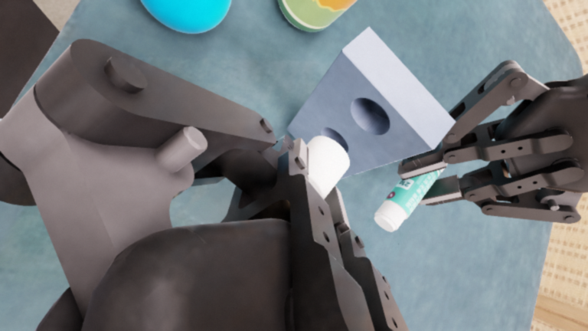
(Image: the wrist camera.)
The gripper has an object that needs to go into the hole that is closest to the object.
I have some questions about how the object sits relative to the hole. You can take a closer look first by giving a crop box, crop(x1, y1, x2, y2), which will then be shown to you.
crop(280, 40, 420, 180)
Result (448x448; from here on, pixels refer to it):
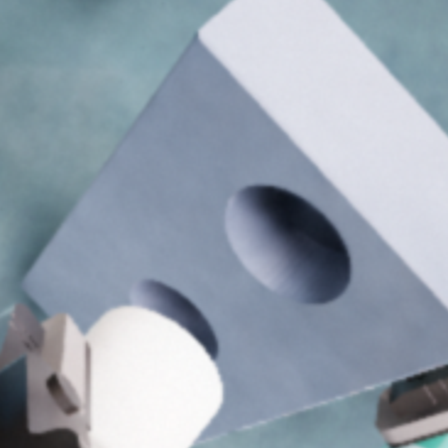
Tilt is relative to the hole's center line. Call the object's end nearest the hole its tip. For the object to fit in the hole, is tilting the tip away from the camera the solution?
No
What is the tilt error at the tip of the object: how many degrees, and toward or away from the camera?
9° away from the camera
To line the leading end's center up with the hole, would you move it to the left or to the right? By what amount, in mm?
1.6 mm right
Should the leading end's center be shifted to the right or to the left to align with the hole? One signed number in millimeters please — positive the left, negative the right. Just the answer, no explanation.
-1.6
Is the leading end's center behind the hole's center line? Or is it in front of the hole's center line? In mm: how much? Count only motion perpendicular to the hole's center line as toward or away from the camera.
4.0 mm behind
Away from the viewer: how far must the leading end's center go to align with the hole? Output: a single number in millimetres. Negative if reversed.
-4.0
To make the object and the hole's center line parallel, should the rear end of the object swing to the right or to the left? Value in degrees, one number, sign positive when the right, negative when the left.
-3
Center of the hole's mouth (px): (284, 247)
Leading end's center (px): (157, 365)
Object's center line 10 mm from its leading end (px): (124, 404)
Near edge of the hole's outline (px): (320, 211)
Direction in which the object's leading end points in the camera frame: [0.60, -0.65, 0.46]
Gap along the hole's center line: 31.9 mm
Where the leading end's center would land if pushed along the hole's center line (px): (268, 250)
